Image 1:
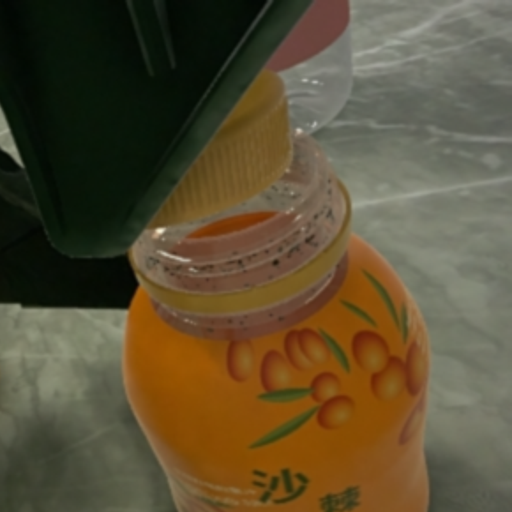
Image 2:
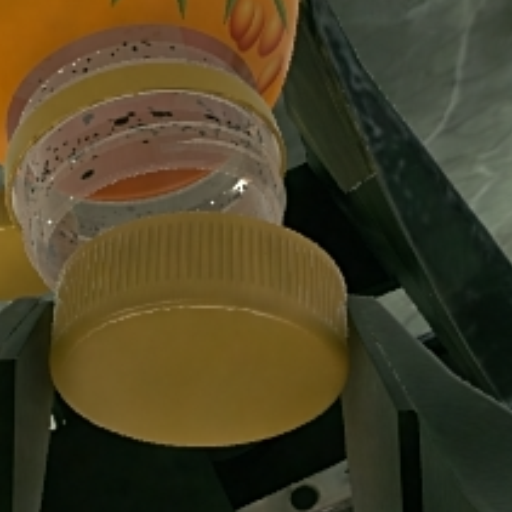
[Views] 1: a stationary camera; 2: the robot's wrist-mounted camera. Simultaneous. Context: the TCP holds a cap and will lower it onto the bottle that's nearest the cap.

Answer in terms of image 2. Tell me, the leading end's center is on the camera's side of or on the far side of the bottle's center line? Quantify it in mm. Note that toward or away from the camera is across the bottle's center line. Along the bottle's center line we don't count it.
8 mm to the far side
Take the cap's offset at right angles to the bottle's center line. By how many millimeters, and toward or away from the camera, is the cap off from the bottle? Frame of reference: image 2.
8 mm away from the camera.
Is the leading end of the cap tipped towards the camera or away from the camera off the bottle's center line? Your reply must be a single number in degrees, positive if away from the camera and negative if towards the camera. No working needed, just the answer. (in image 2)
2
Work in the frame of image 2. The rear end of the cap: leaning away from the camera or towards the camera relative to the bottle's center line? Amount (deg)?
2° towards
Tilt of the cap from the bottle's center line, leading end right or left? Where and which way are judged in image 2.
Right
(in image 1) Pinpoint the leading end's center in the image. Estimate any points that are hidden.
(169, 177)
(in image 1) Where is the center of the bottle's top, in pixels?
(220, 180)
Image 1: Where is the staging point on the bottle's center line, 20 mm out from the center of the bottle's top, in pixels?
(198, 84)
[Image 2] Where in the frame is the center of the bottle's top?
(162, 244)
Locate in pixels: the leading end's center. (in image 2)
(201, 301)
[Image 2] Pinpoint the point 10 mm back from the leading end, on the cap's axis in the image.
(200, 363)
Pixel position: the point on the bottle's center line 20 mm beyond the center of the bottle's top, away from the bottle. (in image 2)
(189, 371)
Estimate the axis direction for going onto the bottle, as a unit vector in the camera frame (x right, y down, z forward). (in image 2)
[-0.22, -0.76, 0.61]
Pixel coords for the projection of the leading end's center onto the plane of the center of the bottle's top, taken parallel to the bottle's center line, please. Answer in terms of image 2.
(194, 269)
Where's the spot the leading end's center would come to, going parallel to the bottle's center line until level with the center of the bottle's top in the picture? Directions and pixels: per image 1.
(176, 200)
